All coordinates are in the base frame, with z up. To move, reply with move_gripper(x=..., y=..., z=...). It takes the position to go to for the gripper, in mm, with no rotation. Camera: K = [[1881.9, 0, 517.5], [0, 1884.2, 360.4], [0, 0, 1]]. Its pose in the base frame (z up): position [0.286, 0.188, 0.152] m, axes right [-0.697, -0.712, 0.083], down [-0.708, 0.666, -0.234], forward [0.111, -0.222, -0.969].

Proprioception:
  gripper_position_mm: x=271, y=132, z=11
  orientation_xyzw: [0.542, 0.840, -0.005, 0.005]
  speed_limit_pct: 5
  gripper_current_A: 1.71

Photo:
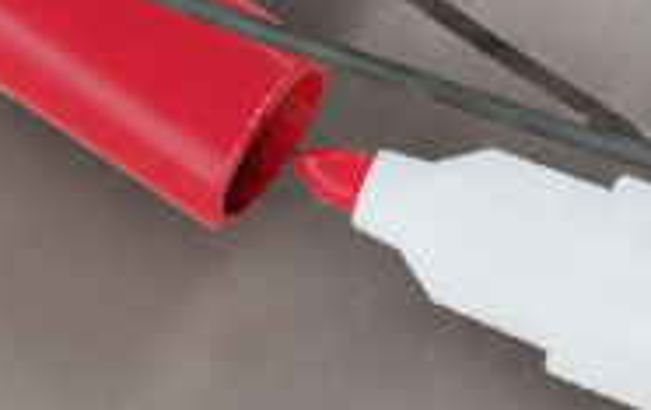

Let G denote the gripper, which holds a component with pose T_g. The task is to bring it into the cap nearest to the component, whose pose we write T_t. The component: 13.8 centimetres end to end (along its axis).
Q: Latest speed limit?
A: 5%
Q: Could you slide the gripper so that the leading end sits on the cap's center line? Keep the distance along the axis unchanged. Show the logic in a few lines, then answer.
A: Now at x=271, y=132, z=11
Move by x=0, y=0, z=-2
x: 271 + 0 = 271
y: 132 + 0 = 132
z: 11 - 2 = 9
Answer: move_gripper(x=271, y=132, z=9)
